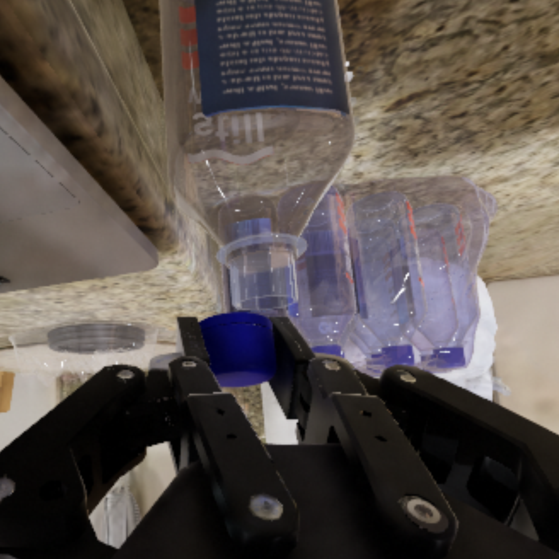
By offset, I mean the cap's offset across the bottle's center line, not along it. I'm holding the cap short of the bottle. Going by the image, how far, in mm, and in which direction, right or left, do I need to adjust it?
12.5 mm, right

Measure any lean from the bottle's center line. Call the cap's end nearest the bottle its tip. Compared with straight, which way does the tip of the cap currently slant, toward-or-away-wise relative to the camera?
Away from the camera

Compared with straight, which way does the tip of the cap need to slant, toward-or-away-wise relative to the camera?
Toward the camera

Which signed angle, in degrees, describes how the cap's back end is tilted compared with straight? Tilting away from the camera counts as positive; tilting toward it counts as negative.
-11°
